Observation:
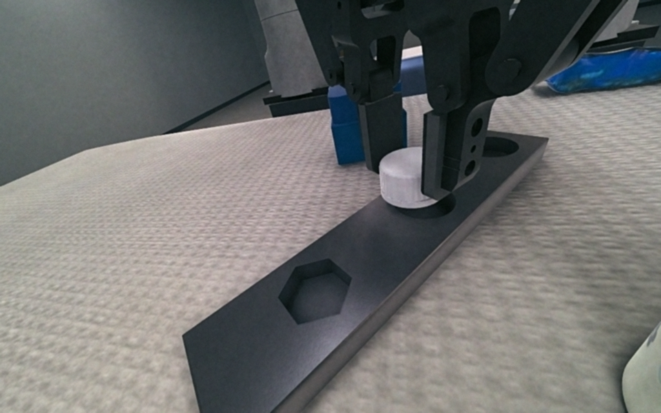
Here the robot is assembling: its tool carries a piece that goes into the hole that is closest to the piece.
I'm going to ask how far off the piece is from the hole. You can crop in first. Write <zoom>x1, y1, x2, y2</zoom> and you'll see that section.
<zoom>300, 110, 470, 280</zoom>
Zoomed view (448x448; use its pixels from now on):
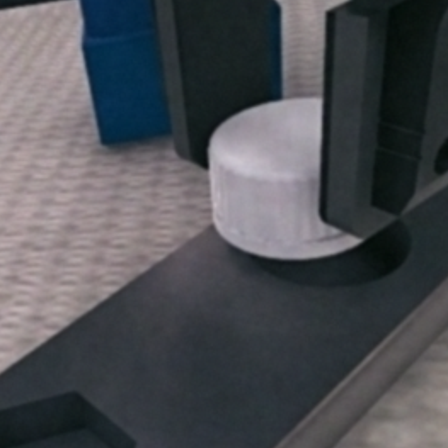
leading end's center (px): [294, 211]
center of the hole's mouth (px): [324, 237]
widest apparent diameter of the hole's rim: 166 px
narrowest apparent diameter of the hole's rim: 92 px
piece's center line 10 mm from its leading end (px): [293, 168]
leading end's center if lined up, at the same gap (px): [326, 200]
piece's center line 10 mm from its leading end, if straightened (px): [294, 169]
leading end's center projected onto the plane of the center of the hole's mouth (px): [294, 249]
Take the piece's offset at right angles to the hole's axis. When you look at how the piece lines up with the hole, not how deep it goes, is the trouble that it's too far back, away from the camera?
No
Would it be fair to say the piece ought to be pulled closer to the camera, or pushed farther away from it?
pushed
